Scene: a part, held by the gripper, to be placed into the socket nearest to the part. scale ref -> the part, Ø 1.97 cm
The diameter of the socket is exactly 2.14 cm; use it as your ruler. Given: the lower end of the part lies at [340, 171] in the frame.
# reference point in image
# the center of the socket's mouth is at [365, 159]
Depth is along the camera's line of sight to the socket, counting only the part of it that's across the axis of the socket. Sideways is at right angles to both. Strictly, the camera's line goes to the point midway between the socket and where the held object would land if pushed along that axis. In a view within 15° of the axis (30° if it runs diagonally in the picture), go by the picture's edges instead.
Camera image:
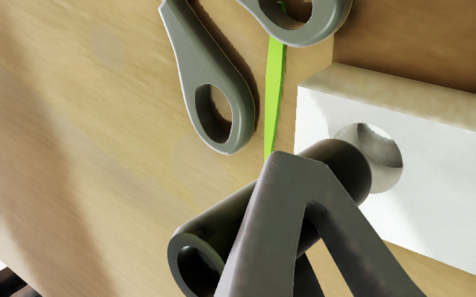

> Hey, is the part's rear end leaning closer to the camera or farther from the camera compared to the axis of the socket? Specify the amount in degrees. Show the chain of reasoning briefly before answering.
If it were straight, the part would be seen about 37° from end-on
It's seen about 39° from end-on
Its rear end leans 39 - 37 = 2° farther from the camera, so its leading end points closer to the camera
Answer: 2° farther
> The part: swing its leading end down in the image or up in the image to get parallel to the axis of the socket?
Up
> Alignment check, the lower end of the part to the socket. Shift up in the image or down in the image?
Down
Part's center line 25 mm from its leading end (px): [285, 211]
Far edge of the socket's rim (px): [342, 179]
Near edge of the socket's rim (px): [390, 136]
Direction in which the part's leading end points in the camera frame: [0.64, -0.34, 0.69]
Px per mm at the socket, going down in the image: 3.7
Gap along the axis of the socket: 11.3 mm
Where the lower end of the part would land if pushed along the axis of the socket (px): [359, 154]
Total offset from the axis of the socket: 2.0 mm
